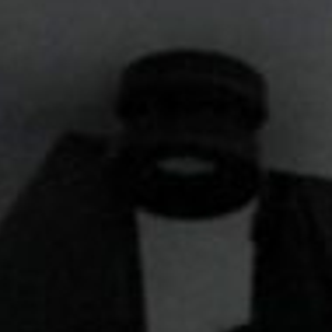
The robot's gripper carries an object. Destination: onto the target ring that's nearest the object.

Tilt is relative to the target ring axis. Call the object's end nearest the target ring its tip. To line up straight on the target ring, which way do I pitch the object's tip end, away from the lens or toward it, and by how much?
Toward the lens, 6.8°

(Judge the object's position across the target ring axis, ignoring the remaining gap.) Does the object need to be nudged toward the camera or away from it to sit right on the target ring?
Toward it

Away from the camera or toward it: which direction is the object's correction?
Toward the camera.

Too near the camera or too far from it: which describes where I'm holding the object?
Too far from it.
